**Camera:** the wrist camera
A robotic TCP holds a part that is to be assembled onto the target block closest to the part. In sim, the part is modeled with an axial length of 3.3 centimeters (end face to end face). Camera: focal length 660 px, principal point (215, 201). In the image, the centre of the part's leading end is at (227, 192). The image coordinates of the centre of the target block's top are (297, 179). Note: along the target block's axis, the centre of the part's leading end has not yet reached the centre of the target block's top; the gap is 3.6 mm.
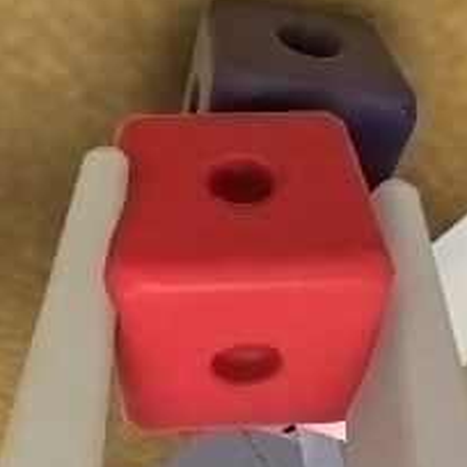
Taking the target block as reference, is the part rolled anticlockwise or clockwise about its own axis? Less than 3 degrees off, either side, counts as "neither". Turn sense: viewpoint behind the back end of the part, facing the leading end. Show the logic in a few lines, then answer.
Across its leading end, its midline runs from (126, 194) to (327, 189)
Matched to the target block, that would run from (127, 180) to (323, 203)
So it's rolled about 11° anticlockwise
So: anticlockwise
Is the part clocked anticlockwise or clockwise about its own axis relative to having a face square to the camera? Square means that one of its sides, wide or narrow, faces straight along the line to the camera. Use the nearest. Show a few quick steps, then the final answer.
Across its leading end, its midline runs from (126, 194) to (327, 189)
Square to the camera, that would run from (128, 203) to (327, 180)
So it's rolled about 6° clockwise
So: clockwise
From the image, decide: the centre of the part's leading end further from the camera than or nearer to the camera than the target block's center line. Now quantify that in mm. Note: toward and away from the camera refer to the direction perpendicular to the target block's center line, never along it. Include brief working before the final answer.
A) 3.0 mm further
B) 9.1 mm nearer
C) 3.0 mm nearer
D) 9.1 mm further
Leading end at (227, 192), target block at (297, 179)
Gap along the axis ≈ 3.6 mm
Pushed straight on, it lands at (226, 178)
Its miss has a component of 13.8 px nearer to the camera
Scale that way ≈ 4.64 px/mm
Offset = 13.8 / 4.64 = 3.0 mm
So: C
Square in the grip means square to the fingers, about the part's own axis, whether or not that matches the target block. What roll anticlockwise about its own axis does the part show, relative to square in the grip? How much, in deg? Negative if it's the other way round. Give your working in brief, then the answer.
Across its leading end, its midline runs from (126, 194) to (327, 189)
Square in the fingers, that would run from (127, 181) to (323, 201)
So it's rolled about 9° anticlockwise
So: 9
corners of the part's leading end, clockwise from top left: (118, 109), (341, 105), (315, 258), (133, 264)
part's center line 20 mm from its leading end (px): (238, 285)
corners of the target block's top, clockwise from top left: (221, 79), (426, 109), (356, 257), (184, 239)
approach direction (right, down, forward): [-0.06, -0.65, 0.76]
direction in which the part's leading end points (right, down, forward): [-0.06, -0.66, 0.75]
